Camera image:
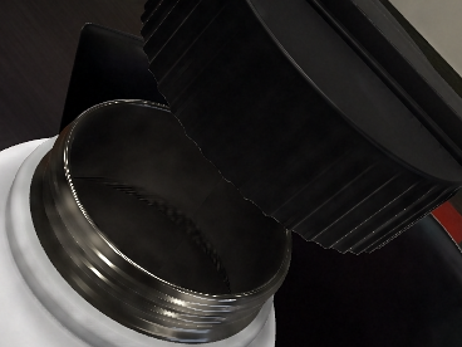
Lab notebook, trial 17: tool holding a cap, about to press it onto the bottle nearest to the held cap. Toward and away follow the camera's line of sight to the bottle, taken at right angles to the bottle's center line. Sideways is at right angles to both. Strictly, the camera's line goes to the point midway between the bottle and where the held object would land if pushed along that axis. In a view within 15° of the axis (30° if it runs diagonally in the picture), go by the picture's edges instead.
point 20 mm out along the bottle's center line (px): (232,130)

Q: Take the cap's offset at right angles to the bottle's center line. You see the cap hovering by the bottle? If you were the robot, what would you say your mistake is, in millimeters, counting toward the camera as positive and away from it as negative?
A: -4 mm

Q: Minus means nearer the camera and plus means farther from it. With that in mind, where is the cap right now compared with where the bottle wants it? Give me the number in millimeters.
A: +4 mm
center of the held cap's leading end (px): (276,116)

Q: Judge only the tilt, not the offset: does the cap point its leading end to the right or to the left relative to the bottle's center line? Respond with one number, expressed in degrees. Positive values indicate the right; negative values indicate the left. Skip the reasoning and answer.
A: -7
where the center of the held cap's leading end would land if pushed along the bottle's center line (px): (212,198)
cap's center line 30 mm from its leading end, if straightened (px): (367,1)
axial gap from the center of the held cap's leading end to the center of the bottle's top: 27 mm
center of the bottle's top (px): (186,191)
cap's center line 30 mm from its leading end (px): (385,12)
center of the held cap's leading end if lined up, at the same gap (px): (249,106)

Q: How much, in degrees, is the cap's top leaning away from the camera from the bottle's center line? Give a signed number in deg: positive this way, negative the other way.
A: 5
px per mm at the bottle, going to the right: 4.5
